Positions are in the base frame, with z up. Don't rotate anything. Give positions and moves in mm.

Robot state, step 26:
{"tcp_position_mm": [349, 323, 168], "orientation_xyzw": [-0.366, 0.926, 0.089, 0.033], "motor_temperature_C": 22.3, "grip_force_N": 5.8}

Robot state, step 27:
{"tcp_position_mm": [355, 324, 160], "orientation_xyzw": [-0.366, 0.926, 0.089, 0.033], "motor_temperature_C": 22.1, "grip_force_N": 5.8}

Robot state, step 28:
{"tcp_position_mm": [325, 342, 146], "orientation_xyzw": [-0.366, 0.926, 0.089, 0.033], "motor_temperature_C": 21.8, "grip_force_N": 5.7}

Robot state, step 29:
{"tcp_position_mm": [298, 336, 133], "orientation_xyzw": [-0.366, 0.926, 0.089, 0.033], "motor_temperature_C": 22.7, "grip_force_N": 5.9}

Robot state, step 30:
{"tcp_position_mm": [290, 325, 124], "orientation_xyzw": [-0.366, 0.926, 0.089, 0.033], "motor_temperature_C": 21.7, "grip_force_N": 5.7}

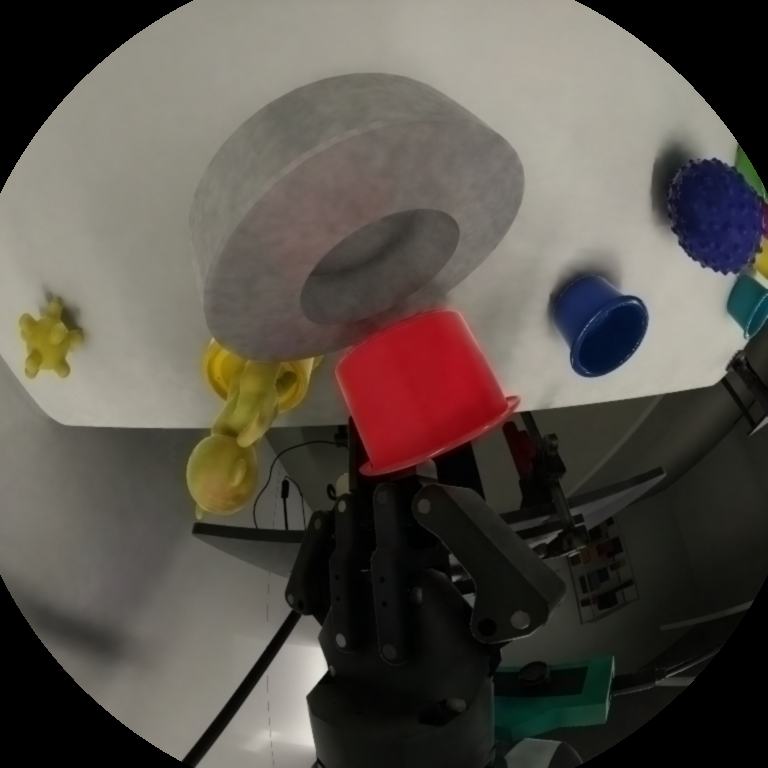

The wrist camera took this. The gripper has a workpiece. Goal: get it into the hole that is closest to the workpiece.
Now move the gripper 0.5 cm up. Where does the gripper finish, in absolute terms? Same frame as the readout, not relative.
[290, 325, 129]
